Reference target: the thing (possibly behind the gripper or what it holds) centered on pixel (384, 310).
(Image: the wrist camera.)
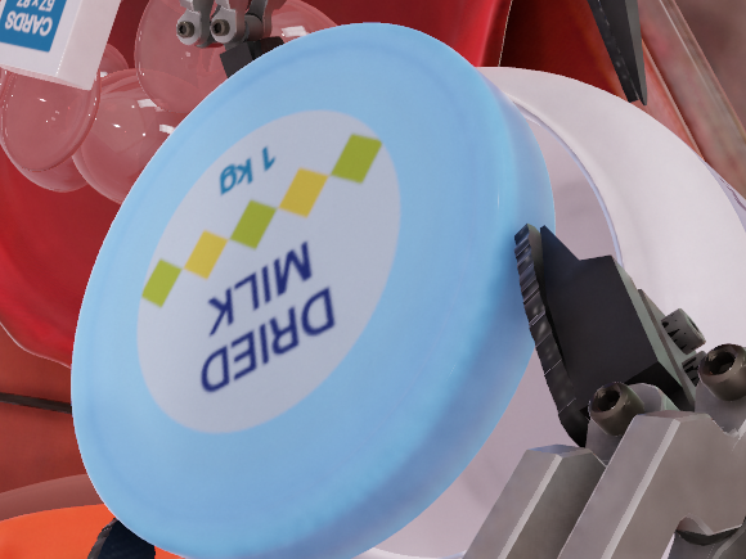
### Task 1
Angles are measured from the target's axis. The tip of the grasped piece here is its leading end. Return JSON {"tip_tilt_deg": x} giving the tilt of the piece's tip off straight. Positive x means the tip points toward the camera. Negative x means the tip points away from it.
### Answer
{"tip_tilt_deg": 11}
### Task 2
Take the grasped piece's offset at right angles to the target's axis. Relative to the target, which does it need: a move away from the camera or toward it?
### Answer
toward
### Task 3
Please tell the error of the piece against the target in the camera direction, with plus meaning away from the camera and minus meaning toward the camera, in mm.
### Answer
+9.0 mm
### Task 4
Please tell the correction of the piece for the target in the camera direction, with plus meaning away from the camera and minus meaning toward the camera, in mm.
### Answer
-9.0 mm
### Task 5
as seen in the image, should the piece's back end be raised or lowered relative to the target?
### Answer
it should be lowered.
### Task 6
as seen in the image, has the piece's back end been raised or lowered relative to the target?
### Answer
it's been raised.
